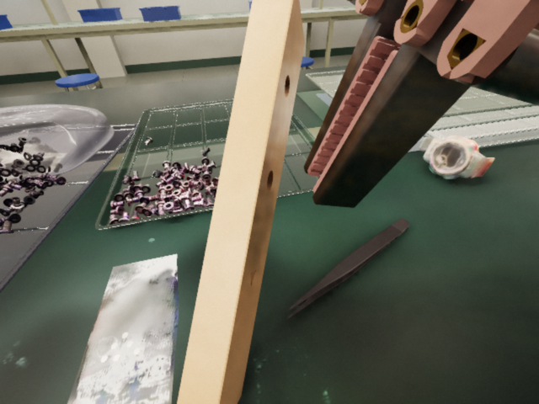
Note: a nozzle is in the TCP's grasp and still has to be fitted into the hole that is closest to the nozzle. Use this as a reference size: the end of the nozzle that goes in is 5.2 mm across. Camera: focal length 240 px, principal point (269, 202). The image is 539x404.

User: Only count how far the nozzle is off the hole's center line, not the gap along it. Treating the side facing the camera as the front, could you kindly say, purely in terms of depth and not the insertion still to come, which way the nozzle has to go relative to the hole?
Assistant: Toward the front

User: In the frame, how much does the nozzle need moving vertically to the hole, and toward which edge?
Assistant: 4.1 mm, toward the bottom edge

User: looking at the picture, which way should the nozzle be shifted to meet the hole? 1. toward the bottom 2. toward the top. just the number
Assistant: 1
